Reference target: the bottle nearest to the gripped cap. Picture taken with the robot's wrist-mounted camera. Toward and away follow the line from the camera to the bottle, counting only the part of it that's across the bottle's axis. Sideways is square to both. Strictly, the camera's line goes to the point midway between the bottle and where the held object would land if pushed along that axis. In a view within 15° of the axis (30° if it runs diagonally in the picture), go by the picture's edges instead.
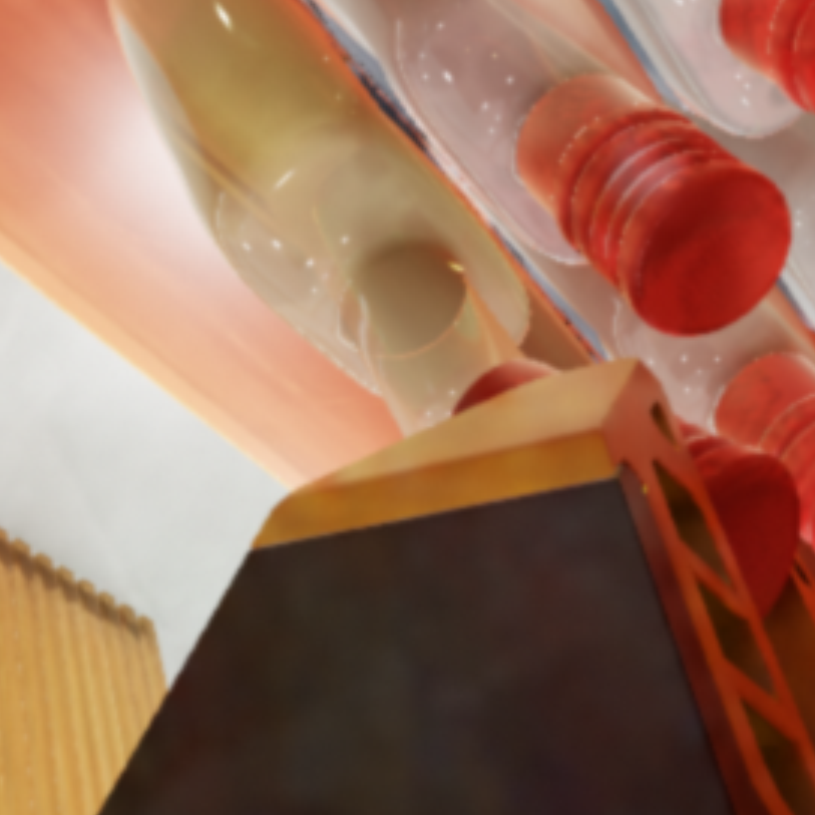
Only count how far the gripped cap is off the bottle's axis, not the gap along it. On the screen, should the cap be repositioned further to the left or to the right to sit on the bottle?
It should be repositioned further to the left.

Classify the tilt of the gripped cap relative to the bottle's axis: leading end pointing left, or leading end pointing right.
Left

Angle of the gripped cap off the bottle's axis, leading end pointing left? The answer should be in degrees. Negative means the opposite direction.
21

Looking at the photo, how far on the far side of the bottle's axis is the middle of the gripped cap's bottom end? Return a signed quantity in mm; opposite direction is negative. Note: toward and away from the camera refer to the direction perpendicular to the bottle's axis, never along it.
0.6
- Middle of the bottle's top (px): [481, 422]
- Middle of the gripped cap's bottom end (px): [502, 439]
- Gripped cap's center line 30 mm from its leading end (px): [689, 536]
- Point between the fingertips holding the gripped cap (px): [640, 424]
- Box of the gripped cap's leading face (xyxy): [435, 357, 564, 519]
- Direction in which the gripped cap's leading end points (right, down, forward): [-0.66, -0.24, 0.71]
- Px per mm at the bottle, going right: 8.1
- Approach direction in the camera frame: [-0.39, -0.46, 0.80]
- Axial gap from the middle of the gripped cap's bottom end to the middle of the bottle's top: 4.0 mm
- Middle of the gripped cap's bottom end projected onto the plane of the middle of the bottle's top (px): [490, 420]
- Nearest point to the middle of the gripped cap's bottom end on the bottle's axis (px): [493, 440]
